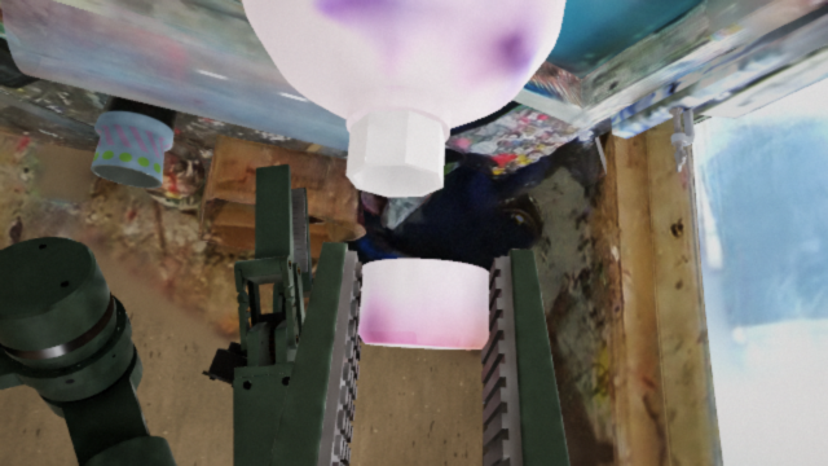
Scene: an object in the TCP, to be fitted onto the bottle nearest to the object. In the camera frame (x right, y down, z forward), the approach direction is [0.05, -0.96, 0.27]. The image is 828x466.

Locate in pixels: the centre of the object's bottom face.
[425, 271]
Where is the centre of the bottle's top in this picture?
[395, 181]
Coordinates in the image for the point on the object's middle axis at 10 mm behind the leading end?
[423, 318]
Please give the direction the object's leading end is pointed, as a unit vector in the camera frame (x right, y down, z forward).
[0.05, -0.96, 0.26]
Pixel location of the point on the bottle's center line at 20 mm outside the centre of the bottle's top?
[389, 266]
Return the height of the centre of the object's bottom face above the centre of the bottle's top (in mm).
20.7
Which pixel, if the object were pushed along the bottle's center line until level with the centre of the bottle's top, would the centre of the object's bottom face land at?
[429, 182]
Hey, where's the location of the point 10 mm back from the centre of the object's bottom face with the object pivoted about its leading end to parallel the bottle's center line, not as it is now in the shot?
[423, 318]
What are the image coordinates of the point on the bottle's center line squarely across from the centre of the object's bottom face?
[389, 270]
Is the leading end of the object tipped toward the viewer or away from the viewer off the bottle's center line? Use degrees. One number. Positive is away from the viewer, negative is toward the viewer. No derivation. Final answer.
0
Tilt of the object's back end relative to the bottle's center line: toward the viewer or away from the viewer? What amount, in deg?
0 deg
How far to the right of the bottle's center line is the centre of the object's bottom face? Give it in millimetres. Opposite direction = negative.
7.9
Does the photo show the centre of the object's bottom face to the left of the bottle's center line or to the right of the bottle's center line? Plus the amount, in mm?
7.9 mm right
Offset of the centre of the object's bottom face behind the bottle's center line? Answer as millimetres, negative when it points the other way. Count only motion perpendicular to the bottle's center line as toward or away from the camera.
-0.6
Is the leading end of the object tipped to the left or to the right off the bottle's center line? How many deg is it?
0 deg
